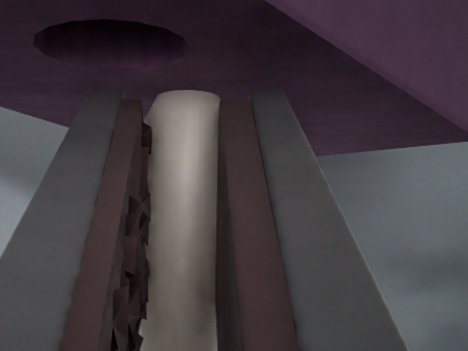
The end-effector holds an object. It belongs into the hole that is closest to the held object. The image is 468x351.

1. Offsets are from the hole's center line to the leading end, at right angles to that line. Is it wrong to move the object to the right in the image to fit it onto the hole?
Yes
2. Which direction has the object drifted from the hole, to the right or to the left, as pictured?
It has drifted to the right.
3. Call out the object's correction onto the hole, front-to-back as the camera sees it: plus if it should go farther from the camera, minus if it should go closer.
-10.7 mm
